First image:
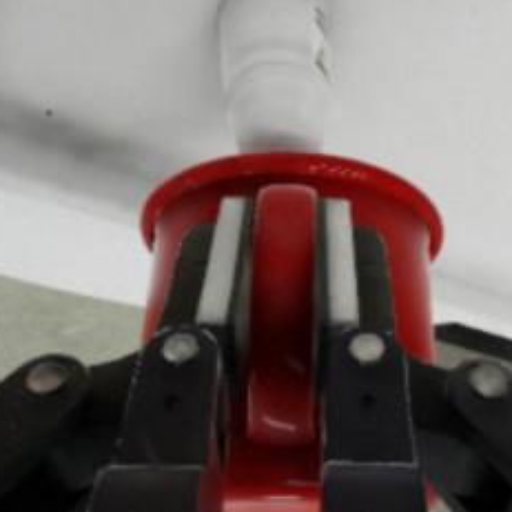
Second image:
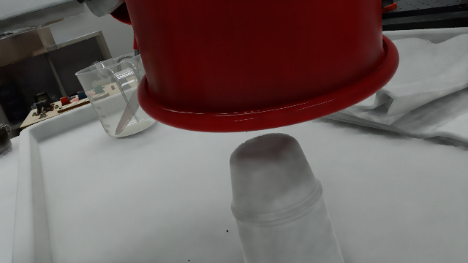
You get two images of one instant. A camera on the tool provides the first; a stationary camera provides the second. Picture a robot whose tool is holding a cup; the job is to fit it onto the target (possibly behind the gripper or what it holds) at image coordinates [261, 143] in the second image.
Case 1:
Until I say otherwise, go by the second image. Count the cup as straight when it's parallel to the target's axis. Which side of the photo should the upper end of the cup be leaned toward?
The left.

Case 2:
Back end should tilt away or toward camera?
away

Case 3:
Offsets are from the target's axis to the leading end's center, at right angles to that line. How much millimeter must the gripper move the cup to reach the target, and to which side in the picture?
7.8 mm to the left

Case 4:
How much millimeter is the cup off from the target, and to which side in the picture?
7.8 mm to the right

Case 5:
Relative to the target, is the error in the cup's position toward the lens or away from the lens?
Toward the lens

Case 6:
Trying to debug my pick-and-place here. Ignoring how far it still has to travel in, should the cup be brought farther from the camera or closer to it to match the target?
Farther
